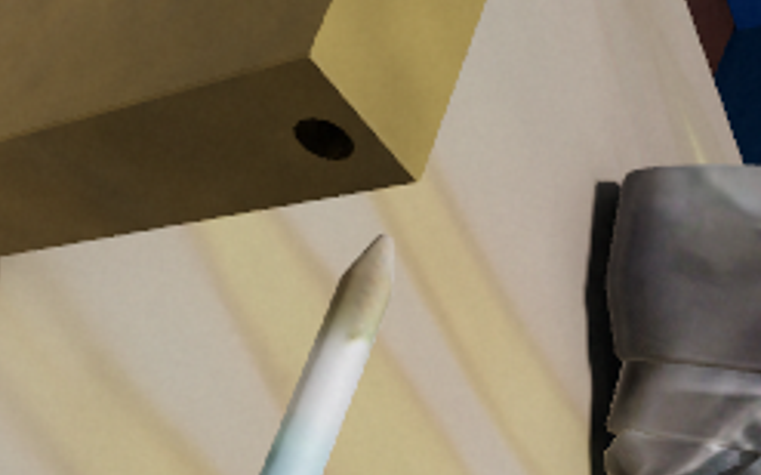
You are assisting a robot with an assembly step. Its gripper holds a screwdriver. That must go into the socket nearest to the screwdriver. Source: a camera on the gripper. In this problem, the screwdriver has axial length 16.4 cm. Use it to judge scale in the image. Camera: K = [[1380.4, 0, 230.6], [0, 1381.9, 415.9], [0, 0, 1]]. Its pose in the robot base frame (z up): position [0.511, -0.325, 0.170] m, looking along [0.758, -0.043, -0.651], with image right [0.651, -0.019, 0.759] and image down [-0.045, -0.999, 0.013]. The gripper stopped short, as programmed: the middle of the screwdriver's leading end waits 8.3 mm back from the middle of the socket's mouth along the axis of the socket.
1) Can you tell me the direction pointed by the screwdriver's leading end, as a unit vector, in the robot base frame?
[0.52, 0.85, 0.04]
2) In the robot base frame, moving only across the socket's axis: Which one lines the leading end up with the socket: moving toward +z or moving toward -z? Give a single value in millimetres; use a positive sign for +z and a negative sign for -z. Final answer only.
-7
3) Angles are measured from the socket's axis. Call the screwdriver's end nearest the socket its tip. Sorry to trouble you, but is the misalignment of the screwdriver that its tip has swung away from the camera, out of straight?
No
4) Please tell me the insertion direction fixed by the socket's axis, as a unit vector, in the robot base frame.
[0.55, 0.83, 0.00]
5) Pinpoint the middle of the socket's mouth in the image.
x=324, y=139
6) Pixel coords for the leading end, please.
x=386, y=236
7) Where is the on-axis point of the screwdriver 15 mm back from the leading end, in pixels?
x=339, y=361
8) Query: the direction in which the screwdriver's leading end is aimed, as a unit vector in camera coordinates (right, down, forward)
[0.35, -0.88, 0.33]
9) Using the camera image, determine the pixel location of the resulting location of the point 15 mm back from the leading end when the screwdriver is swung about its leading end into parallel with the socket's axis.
x=340, y=358
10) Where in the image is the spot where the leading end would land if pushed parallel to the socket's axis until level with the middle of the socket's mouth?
x=409, y=173
